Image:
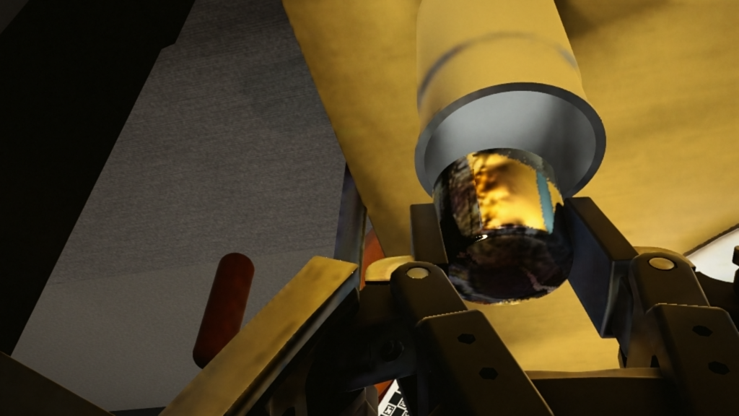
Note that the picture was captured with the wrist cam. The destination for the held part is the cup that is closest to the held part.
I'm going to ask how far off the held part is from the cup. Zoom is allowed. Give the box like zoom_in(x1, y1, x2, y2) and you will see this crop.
zoom_in(320, 20, 640, 340)
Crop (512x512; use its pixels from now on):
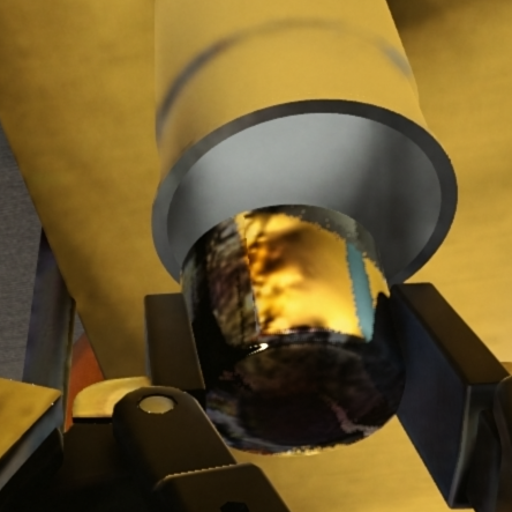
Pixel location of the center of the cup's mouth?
(300, 218)
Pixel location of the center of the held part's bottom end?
(278, 271)
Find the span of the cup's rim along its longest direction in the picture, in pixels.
276 px
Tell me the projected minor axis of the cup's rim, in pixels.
193 px
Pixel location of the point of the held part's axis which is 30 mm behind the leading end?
(295, 402)
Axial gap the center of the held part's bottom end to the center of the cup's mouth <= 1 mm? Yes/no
no
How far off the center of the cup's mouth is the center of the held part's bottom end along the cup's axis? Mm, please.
9.4 mm
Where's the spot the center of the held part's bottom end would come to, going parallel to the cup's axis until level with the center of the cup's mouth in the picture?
(273, 237)
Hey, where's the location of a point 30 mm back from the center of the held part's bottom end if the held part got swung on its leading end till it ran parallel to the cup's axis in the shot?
(296, 399)
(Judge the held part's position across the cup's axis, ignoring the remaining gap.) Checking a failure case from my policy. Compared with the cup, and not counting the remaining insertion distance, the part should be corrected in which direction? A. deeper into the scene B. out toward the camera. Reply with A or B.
B
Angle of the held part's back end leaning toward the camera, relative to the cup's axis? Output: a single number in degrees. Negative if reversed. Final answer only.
-1
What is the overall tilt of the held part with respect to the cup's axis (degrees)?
2°
